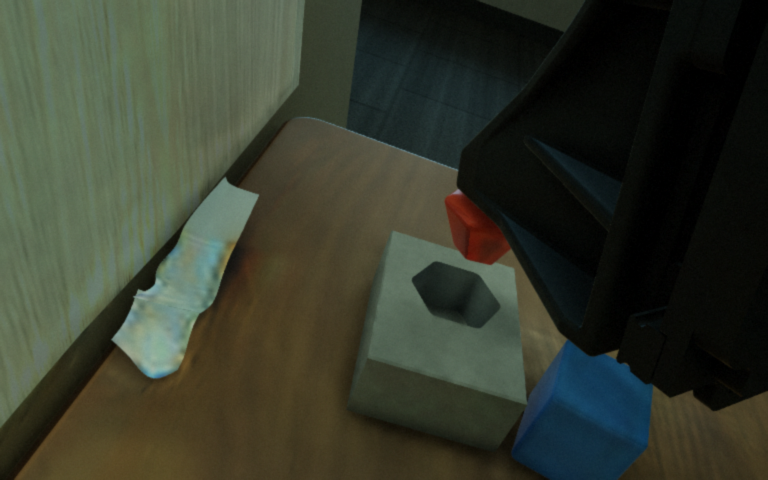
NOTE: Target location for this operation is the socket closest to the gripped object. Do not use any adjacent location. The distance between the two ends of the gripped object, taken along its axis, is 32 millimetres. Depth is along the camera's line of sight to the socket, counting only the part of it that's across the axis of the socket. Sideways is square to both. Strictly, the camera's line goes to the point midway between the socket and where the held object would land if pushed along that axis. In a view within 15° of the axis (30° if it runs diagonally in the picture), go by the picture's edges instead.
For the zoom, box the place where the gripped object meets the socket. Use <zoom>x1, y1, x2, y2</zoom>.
<zoom>340, 170, 560, 390</zoom>
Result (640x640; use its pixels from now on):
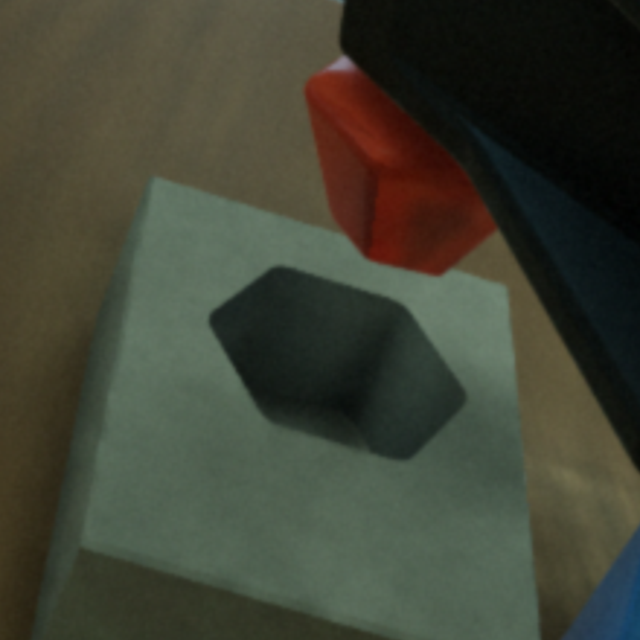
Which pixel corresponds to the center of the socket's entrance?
[338, 358]
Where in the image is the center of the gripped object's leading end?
[400, 233]
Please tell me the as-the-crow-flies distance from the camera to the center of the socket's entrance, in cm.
20.5 cm
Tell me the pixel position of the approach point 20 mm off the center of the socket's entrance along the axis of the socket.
[403, 225]
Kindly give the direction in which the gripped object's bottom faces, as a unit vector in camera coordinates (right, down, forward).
[-0.21, 0.80, 0.56]
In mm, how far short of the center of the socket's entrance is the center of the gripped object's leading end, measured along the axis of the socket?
20.5 mm
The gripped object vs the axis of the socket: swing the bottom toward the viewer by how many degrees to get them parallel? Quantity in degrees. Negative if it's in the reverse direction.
-1
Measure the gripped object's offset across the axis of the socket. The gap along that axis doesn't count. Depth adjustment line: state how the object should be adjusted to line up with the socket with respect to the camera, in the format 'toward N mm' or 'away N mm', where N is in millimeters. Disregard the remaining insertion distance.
away 2.5 mm
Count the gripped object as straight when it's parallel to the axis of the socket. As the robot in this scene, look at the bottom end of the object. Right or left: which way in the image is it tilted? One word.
right
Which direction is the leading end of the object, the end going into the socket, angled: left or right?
right
